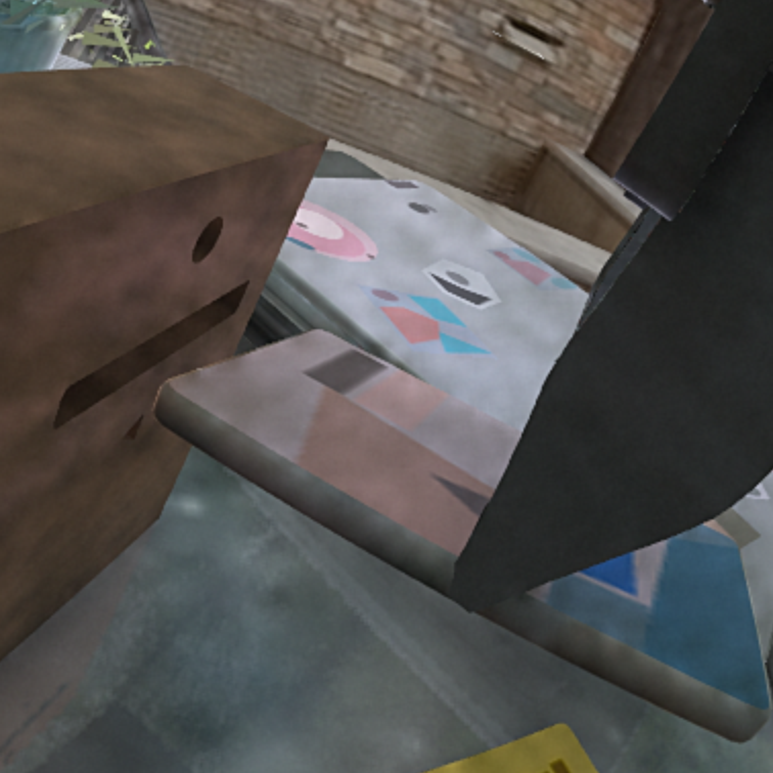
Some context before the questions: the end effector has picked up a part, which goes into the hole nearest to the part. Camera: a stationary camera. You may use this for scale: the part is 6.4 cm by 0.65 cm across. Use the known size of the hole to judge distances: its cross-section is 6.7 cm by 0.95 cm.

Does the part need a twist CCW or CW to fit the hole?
It needs an 8° twist CCW.
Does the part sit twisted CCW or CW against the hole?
It sits twisted 8° CW.
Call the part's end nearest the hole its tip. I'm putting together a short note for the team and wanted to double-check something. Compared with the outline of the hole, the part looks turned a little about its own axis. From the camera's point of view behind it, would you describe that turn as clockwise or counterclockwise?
Clockwise
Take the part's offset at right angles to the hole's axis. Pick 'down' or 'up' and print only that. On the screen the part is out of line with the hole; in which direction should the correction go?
down
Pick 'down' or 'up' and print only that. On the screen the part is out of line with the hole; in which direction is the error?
up
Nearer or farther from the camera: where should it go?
nearer
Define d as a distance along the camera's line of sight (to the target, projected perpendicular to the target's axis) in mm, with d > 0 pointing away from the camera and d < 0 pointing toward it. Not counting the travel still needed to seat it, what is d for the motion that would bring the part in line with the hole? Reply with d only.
-3.5
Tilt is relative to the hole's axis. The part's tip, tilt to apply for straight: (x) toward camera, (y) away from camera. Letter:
x
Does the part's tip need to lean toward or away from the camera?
It needs to lean toward the camera.
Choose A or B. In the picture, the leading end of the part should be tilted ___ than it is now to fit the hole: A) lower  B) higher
B
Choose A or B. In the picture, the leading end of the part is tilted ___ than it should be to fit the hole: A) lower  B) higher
A
